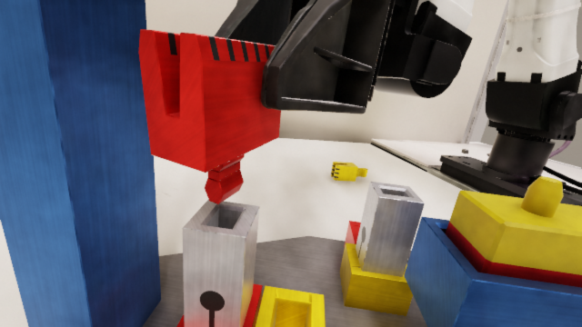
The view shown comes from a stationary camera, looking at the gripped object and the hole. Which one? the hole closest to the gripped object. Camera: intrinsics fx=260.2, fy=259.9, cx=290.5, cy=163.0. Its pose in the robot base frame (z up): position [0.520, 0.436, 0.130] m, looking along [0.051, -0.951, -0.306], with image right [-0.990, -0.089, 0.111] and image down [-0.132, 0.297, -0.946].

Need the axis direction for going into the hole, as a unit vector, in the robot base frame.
[0.00, 0.00, -1.00]
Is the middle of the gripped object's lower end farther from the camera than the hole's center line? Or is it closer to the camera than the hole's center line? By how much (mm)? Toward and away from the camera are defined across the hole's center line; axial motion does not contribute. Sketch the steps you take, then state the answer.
Lower end at [224, 195], hole at [225, 215]
Gap along the axis ≈ 6.4 mm
Pushed straight in, it lands at [224, 211]
Its miss has a component of 4.3 px farther from the camera
Scale that way ≈ 1.37 px/mm
Offset = 4.3 / 1.37 = 3.1 mm
So: farther, 3.1 mm
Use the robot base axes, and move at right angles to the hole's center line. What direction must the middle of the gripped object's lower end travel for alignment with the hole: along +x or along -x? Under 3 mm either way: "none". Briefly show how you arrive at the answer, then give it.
Move right ≈ 0.3 mm, along [-0.95, -0.30, 0.00]
Move farther from the camera ≈ -3.1 mm, along [0.30, -0.95, 0.00]
x: 0.3 × -0.95 + -3.1 × 0.3 = -1.2 mm
So: none
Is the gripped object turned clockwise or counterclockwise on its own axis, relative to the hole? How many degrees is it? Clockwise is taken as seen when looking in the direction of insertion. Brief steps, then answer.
Across its lower end, its midline runs from [218, 193] to [230, 198]
Matched to the hole, that would run from [217, 194] to [232, 196]
So it's rolled about 20° clockwise
So: clockwise, 20°
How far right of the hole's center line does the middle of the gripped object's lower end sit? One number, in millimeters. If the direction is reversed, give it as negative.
-0.3
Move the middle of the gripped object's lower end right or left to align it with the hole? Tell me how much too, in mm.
right, 0.3 mm
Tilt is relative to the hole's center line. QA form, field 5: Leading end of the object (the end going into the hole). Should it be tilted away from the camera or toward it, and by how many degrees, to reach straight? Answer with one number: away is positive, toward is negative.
-5°
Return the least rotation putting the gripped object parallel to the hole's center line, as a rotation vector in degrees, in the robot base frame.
[5, 0, 0]
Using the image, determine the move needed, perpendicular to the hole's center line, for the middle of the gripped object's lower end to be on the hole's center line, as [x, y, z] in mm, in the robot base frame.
[-1.3, 2.9, 0.0]
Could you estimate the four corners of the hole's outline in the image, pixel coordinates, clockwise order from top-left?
[217, 204], [244, 208], [233, 228], [202, 224]
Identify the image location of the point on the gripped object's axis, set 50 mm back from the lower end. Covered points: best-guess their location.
[224, 45]
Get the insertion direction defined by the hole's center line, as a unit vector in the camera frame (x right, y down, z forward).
[-0.11, 0.95, 0.31]
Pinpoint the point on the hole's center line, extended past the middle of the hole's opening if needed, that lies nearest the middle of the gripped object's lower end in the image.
[225, 199]
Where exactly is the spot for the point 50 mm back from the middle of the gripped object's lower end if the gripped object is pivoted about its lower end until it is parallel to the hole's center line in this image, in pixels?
[230, 46]
